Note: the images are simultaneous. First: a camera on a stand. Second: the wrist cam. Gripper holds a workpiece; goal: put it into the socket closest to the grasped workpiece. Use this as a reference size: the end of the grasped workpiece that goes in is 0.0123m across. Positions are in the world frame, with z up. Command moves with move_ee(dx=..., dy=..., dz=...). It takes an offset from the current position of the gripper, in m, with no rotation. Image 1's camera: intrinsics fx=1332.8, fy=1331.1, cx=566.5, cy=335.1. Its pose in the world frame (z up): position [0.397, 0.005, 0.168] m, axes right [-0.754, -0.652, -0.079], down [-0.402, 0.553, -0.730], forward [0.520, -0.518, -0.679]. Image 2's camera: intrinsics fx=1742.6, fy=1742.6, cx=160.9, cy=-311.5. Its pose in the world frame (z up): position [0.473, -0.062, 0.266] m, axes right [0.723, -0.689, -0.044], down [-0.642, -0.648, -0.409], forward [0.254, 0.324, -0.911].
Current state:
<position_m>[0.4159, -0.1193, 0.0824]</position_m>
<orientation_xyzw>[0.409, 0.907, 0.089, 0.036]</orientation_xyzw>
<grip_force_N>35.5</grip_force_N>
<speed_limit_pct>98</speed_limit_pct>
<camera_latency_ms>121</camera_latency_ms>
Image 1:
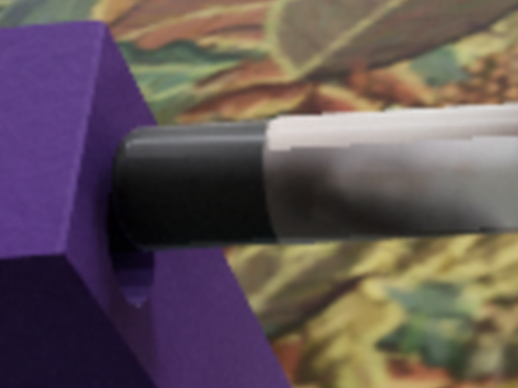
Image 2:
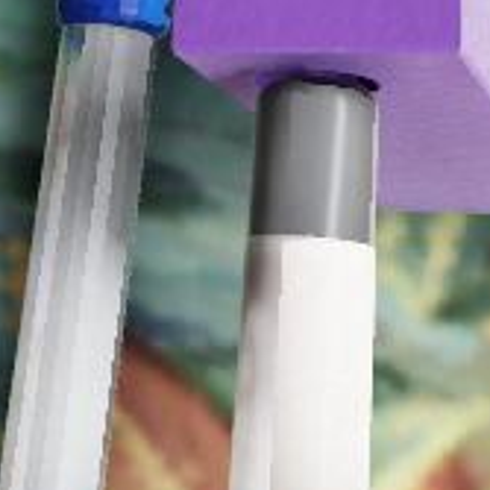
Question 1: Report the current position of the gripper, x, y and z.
[0.4159, -0.1193, 0.0824]
